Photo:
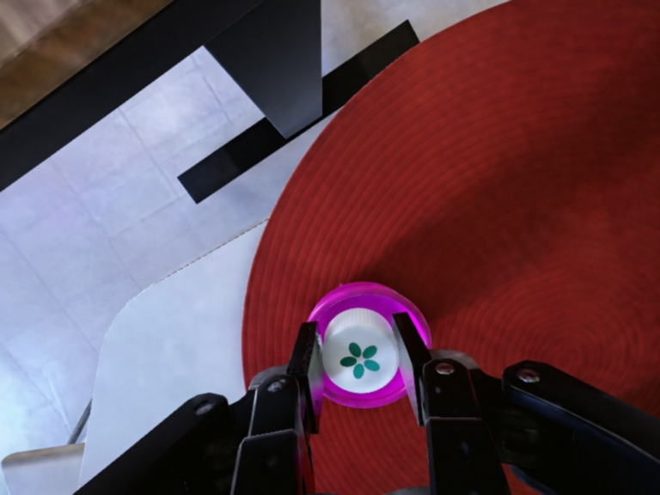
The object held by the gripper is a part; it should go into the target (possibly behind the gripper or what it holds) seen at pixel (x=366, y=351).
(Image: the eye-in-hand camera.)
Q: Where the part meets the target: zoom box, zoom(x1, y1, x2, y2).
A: zoom(230, 180, 490, 440)
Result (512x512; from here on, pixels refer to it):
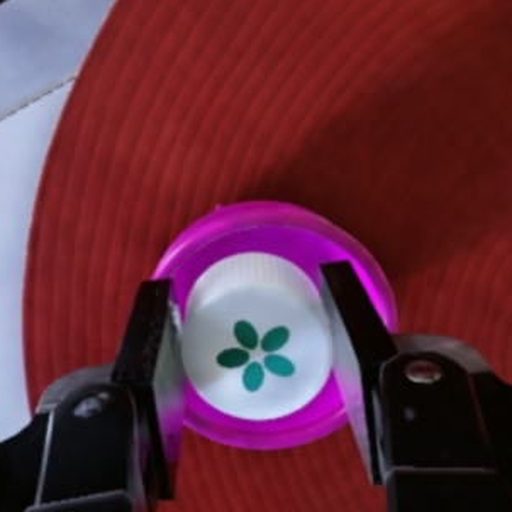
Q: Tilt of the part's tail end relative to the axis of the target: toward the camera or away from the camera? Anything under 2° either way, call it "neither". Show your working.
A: Leading end at [253, 315]
10 mm back along its center line: [255, 338]
If it were straight, that would be at [259, 339]
The difference has a component of 1.1 px toward the camera
At about 4.51 px/mm, that's 1.1 / 4.51 = 0.2 mm
Its tail end leans asin(0.2 / 10) = 1° that way, so its leading end points away from the camera
=> neither
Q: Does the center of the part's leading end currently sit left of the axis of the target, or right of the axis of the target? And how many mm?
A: left, 2.0 mm
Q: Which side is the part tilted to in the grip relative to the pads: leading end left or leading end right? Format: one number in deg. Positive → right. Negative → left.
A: 0
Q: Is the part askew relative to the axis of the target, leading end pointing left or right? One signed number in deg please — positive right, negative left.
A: +4
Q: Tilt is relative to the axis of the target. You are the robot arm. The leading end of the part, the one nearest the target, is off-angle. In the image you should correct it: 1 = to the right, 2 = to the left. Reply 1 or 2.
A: 2
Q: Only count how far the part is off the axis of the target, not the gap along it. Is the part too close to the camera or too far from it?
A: Too close
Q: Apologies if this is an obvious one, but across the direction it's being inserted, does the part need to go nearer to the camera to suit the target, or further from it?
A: further
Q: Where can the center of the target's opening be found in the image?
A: [268, 338]
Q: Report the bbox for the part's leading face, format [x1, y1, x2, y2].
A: [185, 250, 322, 376]
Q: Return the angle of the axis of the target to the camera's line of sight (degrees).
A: 31°
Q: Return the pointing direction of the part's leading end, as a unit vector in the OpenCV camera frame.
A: [0.05, -0.20, 0.98]
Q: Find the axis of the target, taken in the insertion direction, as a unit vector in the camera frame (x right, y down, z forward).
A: [-0.02, -0.21, 0.98]
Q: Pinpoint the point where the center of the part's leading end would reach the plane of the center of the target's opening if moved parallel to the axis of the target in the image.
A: [251, 304]
